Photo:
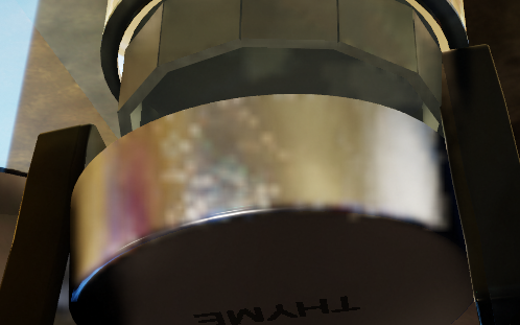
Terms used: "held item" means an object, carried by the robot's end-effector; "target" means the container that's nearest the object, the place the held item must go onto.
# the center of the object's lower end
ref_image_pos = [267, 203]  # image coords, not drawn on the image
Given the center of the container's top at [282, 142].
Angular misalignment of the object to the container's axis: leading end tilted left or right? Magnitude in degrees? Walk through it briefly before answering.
Leading end at [267, 203]
10 mm back along its center line: [274, 286]
If it were straight, that would be at [265, 285]
The difference has a component of 9.7 px right
At about 9.41 px/mm, that's 9.7 / 9.41 = 1.0 mm
Its back end leans asin(1.0 / 10) = 6° that way, so its leading end points left
Answer: 6° left

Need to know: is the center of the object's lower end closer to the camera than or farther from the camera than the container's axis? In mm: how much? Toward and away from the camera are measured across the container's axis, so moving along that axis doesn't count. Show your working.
Leading end at [267, 203], container at [282, 142]
Gap along the axis ≈ 6.2 mm
Pushed straight on, it lands at [267, 157]
Its miss has a component of 15.4 px farther from the camera
Scale that way ≈ 4.85 px/mm
Offset = 15.4 / 4.85 = 3.2 mm
Answer: 3.2 mm farther

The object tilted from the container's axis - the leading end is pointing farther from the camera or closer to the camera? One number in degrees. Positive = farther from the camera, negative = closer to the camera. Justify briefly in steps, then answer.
If it were straight, the object would be seen about 59° from end-on
It's seen about 61° from end-on
Its back end leans 61 - 59 = 2° farther from the camera, so its leading end points closer to the camera
Answer: -2

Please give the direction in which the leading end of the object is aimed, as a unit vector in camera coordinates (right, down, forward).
[-0.07, -0.82, 0.56]

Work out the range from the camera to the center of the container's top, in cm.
12.2 cm

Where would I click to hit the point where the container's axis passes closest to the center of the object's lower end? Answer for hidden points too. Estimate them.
[281, 189]
